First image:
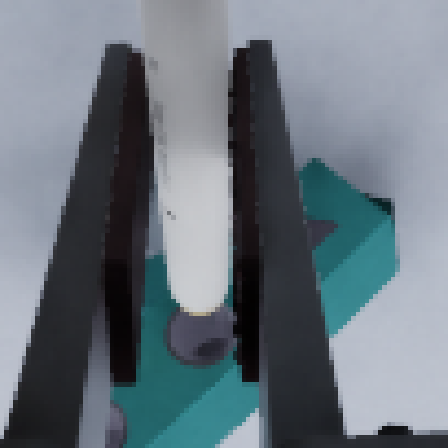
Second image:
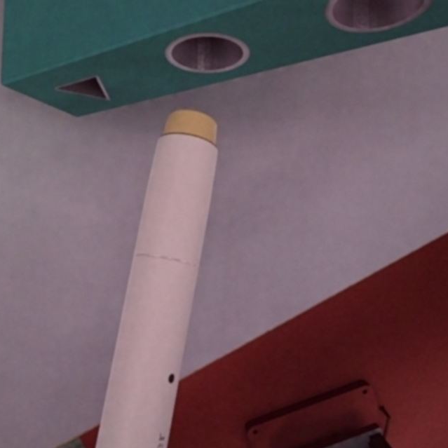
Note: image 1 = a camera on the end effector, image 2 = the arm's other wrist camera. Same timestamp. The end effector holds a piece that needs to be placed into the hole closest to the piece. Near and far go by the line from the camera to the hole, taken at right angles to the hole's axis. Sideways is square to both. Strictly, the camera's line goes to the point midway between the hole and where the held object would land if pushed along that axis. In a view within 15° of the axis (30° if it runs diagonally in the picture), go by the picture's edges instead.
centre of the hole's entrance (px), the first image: [201, 332]
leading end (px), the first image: [200, 294]
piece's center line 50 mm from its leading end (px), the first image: [194, 184]
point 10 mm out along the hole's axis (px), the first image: [192, 313]
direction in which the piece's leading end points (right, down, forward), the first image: [0.07, 0.62, 0.79]
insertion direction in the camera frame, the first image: [0.23, 0.64, 0.74]
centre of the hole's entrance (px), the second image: [207, 54]
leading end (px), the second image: [192, 119]
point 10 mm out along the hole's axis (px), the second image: [206, 106]
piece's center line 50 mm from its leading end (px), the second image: [143, 382]
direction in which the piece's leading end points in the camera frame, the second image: [0.18, -0.97, 0.13]
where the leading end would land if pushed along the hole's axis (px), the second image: [194, 61]
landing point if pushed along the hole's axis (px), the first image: [210, 316]

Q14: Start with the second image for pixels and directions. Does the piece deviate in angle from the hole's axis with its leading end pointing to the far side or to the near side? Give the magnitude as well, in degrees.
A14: far side, 4°

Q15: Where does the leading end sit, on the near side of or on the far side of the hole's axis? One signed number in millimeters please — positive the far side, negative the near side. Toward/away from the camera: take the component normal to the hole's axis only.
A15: +3

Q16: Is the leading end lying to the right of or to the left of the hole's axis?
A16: left

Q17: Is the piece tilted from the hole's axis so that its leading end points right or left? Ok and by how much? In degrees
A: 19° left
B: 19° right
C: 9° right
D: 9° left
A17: C
